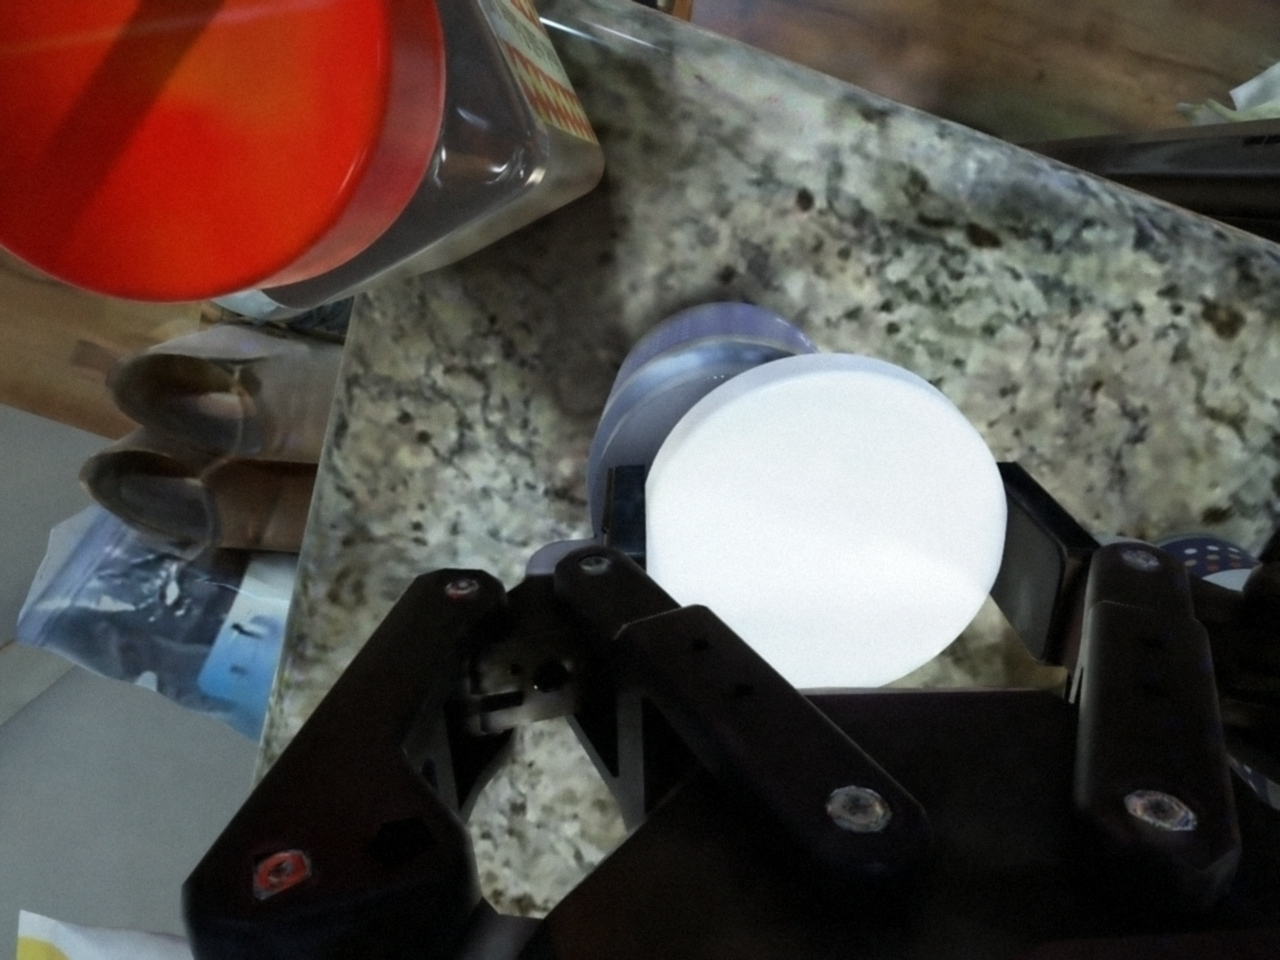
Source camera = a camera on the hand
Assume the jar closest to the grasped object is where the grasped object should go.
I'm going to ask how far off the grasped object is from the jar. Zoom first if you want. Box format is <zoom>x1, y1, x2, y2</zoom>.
<zoom>450, 130, 1120, 800</zoom>
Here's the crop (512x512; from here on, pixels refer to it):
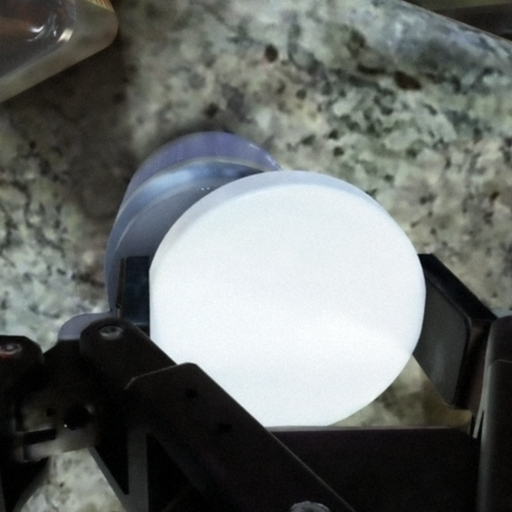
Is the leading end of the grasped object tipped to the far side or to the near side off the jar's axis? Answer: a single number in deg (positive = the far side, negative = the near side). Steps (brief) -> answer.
If it were straight, the grasped object would be seen about 24° from end-on
It's seen about 27° from end-on
Its back end leans 27 - 24 = 3° to the far side, so its leading end points to the near side
Answer: -3
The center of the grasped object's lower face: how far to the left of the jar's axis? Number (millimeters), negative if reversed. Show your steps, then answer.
Leading end at [276, 299], jar at [215, 293]
Gap along the axis ≈ 10.4 mm
Pushed straight on, it lands at [271, 284]
Its miss has a component of 55.8 px right
Scale that way ≈ 3.81 px/mm
Offset = 55.8 / 3.81 = 14.6 mm
Answer: -14.6
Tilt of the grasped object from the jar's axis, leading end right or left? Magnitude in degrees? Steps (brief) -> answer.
Leading end at [276, 299]
10 mm back along its center line: [284, 318]
If it were straight, that would be at [283, 316]
The difference has a component of 0.8 px right
At about 4.35 px/mm, that's 0.8 / 4.35 = 0.2 mm
Its back end leans asin(0.2 / 10) = 1° that way, so its leading end points left
Answer: 1° left
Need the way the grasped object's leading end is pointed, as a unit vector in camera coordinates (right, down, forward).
[0.02, -0.38, 0.93]
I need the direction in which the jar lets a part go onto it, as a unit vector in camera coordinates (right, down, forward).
[0.05, -0.34, 0.94]
